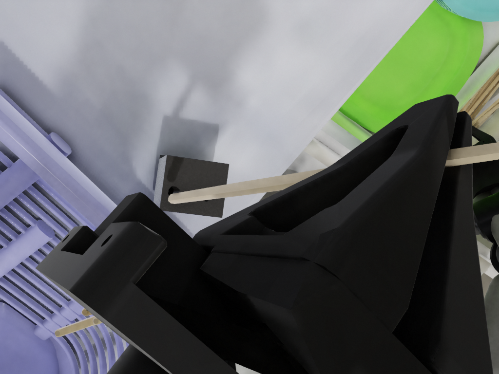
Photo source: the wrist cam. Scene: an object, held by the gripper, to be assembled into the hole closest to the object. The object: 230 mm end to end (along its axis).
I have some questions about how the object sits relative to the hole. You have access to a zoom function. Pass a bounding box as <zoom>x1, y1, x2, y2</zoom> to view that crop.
<zoom>120, 150, 220, 250</zoom>
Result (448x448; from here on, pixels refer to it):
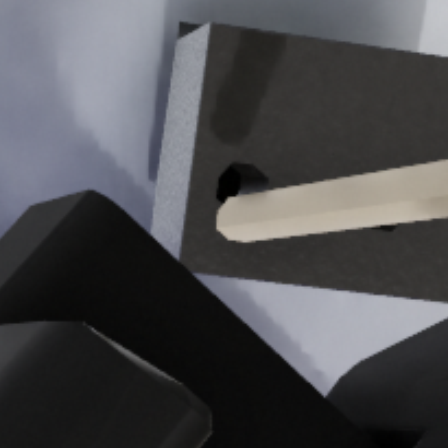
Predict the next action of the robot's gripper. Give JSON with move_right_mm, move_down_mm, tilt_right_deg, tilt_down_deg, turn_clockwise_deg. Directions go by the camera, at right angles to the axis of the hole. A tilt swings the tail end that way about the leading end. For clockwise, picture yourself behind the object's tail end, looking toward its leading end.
{"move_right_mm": 3.2, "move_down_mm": -3.9, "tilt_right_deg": -13, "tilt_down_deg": 5, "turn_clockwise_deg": 0}
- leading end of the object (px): (234, 220)
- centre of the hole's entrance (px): (242, 188)
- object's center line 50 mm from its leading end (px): (378, 198)
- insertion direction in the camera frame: [-0.25, -0.01, 0.97]
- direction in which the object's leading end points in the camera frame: [-0.47, 0.07, 0.88]
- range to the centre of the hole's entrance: 33.2 cm
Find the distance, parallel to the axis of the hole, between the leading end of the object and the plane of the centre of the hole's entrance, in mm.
Can't tell exactly when looking along the axis: roughly 0 to 31 mm. A side view would help.
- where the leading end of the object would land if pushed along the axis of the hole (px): (220, 215)
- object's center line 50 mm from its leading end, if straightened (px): (280, 234)
